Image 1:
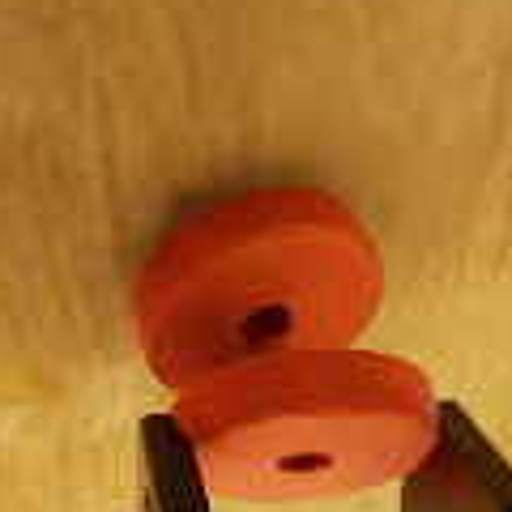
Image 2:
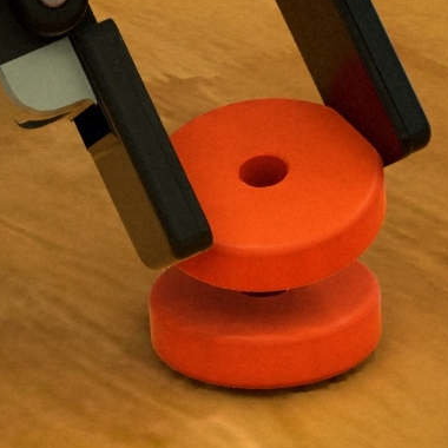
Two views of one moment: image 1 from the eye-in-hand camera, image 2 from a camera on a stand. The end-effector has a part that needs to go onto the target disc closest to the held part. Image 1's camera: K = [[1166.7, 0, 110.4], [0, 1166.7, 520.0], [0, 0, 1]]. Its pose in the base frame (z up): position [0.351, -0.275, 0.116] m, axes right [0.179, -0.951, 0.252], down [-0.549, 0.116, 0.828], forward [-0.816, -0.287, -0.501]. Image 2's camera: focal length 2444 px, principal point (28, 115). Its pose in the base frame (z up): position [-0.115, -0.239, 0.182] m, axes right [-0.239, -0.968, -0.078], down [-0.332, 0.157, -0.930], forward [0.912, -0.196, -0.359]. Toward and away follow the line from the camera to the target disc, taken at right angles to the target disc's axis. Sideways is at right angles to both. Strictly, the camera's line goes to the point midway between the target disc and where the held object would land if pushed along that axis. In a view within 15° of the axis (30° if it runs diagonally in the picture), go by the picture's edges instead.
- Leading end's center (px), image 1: (298, 401)
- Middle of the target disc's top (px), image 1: (267, 324)
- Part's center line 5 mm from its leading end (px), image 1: (301, 433)
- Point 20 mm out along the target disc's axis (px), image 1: (312, 431)
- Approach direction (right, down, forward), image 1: [-0.25, -0.83, 0.50]
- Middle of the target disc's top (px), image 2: (263, 285)
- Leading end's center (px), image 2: (268, 214)
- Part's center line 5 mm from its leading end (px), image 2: (265, 191)
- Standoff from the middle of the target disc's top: 13.2 mm
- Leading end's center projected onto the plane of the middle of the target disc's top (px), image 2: (271, 288)
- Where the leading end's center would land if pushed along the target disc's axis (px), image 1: (268, 332)
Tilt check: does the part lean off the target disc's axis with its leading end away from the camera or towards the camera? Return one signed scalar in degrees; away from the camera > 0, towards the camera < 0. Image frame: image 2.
18
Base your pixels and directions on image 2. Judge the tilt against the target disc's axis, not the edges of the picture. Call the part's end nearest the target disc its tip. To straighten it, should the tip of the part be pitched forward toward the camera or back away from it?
The tip should be pitched forward toward the camera.
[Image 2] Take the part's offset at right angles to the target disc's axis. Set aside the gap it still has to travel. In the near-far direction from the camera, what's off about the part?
It's too near the camera.
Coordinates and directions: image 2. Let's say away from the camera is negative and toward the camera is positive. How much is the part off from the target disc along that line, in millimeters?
+1.4 mm
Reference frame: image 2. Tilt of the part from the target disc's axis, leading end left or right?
Right
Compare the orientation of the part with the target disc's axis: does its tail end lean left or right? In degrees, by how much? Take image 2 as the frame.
3 degrees left
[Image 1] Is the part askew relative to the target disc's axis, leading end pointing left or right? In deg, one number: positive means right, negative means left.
16
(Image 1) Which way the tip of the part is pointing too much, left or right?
It points too much to the right.
